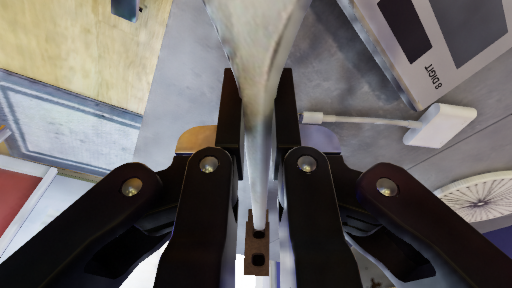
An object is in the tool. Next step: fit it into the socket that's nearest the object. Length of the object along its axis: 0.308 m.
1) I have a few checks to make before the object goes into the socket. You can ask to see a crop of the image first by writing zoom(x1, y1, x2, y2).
zoom(200, 170, 300, 270)
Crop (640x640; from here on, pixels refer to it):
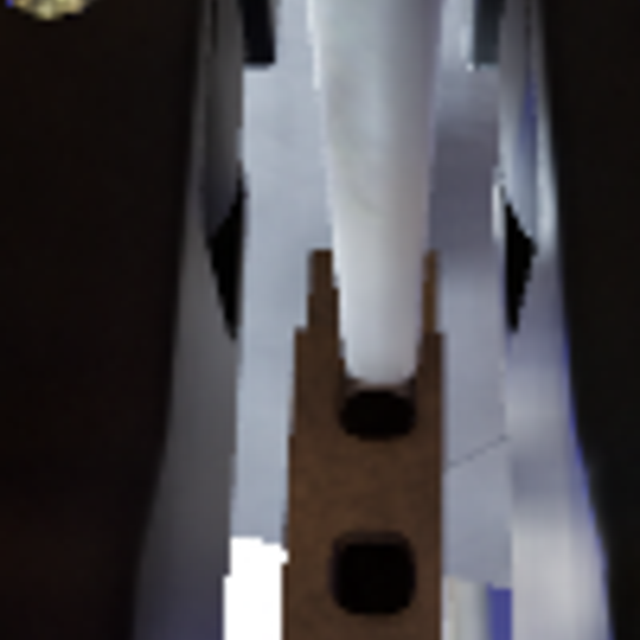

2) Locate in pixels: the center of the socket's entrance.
(376, 400)

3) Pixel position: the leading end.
(381, 353)

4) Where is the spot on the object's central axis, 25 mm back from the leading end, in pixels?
(380, 302)

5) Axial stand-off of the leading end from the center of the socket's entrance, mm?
Hard to tell from nearly end-on: about 2 to 28 mm. A look from the side would settle it.

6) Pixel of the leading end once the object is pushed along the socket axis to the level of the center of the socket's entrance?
(381, 364)

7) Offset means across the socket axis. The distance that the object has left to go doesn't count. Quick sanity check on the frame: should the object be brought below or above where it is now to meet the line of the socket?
Below

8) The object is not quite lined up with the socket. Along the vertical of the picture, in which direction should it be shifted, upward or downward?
Downward

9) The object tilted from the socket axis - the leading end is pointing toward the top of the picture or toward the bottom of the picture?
Down

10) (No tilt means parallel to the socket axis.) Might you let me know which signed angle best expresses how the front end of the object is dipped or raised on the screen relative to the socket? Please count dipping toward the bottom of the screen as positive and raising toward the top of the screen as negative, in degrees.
+6.0°
